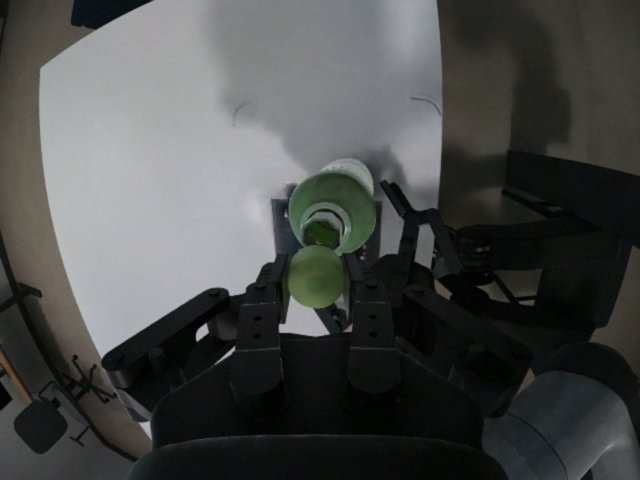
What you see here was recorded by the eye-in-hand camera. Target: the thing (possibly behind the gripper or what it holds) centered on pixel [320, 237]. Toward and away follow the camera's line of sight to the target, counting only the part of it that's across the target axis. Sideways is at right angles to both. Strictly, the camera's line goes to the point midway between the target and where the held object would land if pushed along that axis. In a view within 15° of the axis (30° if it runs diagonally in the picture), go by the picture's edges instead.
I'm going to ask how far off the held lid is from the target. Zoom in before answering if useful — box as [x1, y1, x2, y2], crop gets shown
[270, 190, 390, 310]
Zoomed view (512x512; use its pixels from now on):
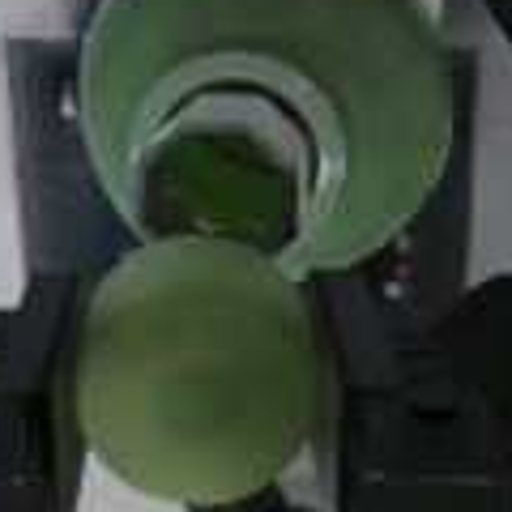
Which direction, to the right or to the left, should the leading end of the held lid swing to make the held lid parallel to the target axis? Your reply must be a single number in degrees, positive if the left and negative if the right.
-8
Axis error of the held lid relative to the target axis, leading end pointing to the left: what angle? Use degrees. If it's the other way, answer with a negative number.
8
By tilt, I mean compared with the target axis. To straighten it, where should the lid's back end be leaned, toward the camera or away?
It should be leaned away from the camera.
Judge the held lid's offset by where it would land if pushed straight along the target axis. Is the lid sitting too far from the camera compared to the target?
Yes
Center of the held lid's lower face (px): [197, 343]
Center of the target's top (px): [215, 201]
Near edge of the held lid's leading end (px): [240, 243]
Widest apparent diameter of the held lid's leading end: 226 px
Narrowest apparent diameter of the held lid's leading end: 207 px
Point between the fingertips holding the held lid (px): [197, 360]
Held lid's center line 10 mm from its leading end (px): [197, 375]
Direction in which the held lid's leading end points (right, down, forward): [-0.01, -0.29, 0.96]
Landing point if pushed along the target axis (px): [215, 299]
